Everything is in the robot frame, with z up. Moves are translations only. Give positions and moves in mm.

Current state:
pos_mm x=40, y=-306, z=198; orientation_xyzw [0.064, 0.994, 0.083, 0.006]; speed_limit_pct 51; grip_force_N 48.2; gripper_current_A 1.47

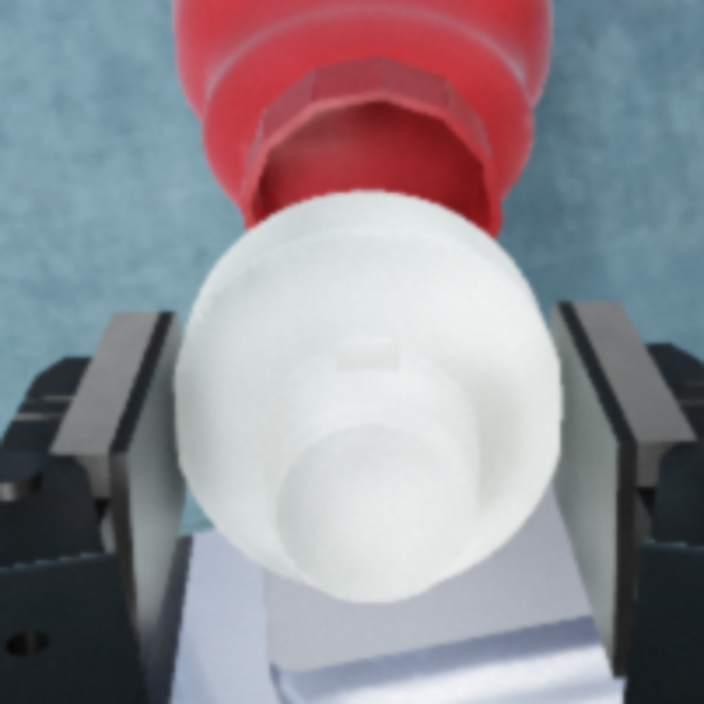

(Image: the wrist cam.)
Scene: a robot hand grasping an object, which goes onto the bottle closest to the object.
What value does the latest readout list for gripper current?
1.47 A

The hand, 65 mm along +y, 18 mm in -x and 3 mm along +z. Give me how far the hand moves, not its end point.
x=-18, y=65, z=3

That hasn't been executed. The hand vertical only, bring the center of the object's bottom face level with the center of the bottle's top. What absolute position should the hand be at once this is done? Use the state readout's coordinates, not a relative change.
x=40, y=-306, z=164
